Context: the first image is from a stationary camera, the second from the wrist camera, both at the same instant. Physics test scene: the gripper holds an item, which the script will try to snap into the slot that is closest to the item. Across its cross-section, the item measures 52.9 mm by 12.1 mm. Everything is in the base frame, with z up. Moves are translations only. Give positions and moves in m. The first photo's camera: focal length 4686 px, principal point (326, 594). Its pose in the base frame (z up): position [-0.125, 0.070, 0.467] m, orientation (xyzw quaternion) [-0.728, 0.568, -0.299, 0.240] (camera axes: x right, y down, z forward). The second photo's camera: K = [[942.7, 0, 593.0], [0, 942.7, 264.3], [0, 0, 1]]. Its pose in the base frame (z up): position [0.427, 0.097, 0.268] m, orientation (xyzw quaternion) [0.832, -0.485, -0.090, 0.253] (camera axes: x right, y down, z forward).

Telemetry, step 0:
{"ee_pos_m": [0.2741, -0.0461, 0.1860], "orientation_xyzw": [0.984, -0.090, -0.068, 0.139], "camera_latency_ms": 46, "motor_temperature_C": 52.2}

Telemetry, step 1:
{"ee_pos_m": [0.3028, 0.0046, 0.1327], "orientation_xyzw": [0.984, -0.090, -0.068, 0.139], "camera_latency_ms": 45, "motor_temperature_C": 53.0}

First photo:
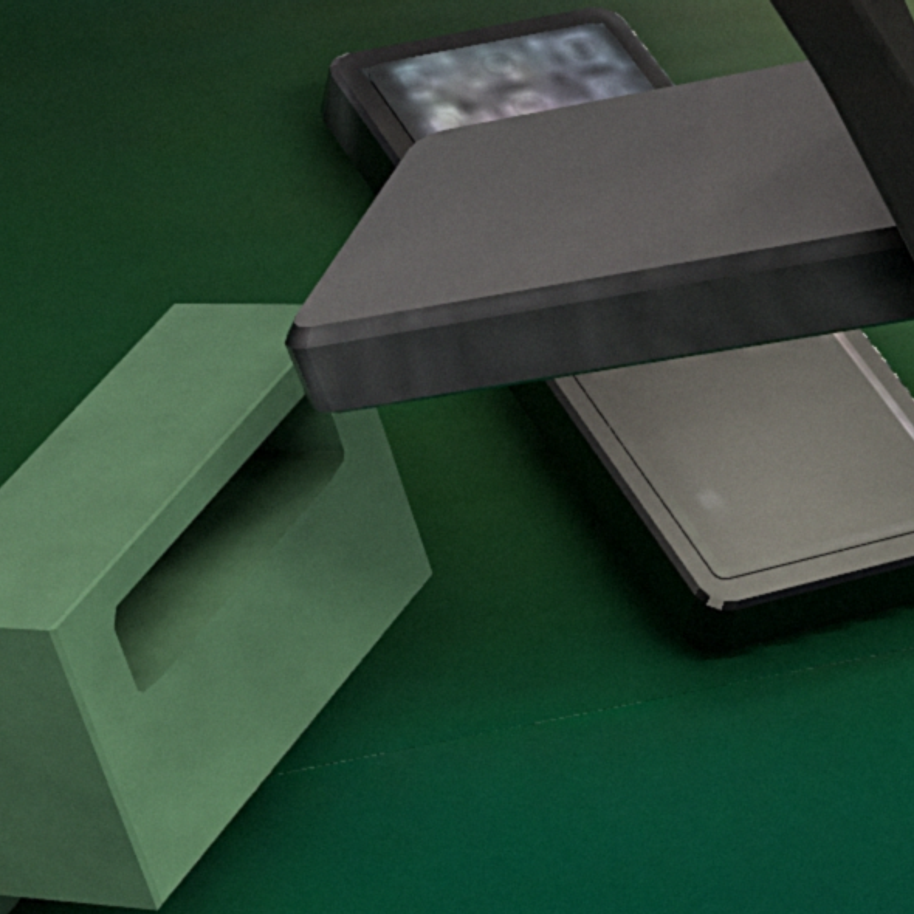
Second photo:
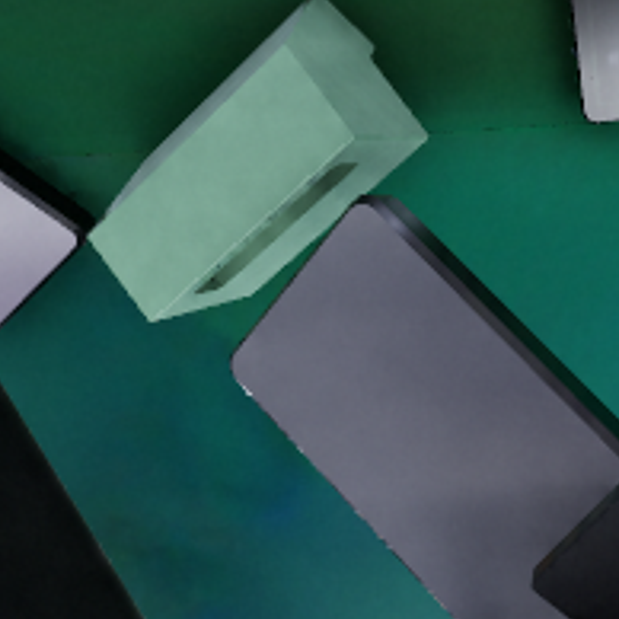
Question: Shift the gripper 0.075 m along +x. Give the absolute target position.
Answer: [0.3778, 0.0046, 0.1327]
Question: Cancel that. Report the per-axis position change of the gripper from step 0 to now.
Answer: [0.0287, 0.0507, -0.0533]
